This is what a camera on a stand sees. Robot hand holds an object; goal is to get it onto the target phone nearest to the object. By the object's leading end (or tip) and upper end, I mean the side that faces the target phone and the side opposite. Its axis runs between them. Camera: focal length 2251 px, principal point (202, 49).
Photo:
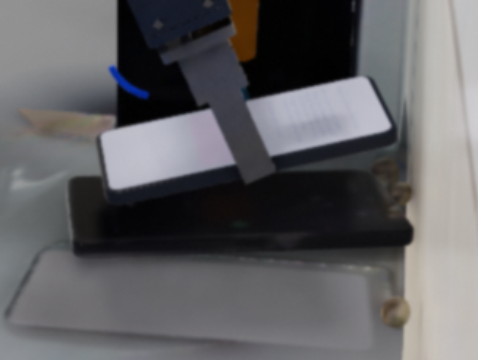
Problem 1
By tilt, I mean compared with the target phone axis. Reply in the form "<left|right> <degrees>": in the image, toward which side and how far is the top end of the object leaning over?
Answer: left 11.5
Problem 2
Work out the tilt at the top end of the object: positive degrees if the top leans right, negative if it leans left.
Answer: -11.5°
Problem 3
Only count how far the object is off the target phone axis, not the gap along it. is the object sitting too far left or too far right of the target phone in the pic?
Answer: too far right
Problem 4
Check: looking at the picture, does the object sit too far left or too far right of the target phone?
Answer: Too far right
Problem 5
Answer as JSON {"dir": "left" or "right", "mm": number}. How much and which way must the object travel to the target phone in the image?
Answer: {"dir": "left", "mm": 4}
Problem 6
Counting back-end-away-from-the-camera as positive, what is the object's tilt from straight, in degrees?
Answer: -1.6 degrees
